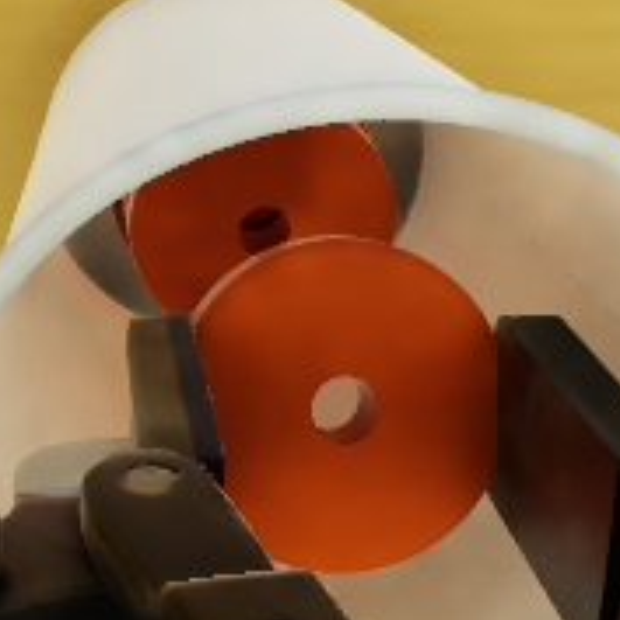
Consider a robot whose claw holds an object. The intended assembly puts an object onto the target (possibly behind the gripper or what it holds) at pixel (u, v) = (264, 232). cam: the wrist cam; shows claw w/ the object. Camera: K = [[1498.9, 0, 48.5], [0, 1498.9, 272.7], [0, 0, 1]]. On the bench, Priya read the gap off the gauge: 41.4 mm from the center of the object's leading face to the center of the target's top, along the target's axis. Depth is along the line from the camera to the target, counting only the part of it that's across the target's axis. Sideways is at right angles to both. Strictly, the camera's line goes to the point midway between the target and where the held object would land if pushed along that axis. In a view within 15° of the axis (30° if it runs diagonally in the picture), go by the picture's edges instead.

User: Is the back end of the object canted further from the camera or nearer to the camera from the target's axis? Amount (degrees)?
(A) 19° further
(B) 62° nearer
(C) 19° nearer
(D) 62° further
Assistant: C

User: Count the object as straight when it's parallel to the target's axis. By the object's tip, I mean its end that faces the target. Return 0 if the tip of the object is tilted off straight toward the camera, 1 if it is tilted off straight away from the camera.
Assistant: 1

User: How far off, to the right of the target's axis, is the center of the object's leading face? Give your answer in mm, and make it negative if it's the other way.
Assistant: 0.1

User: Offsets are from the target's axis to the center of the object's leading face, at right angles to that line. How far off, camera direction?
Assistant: 3.7 mm too far from the camera.

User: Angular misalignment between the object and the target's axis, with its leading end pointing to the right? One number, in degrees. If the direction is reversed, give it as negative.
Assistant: -9

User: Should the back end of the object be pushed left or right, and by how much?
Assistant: Left, 9°

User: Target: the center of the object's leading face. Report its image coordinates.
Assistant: (327, 397)

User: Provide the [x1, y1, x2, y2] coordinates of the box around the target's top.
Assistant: [134, 105, 397, 350]

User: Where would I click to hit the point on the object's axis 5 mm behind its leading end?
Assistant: (336, 404)

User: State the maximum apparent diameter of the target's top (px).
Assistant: 269

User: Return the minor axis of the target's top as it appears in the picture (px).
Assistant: 240

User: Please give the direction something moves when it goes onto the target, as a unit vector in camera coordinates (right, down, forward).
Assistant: [-0.01, -0.42, 0.91]

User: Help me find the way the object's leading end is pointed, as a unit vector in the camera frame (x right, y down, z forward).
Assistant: [-0.03, -0.07, 1.00]

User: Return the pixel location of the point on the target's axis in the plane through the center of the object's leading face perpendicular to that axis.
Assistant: (316, 371)

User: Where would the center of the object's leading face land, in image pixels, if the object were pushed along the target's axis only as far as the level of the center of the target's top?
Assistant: (273, 254)
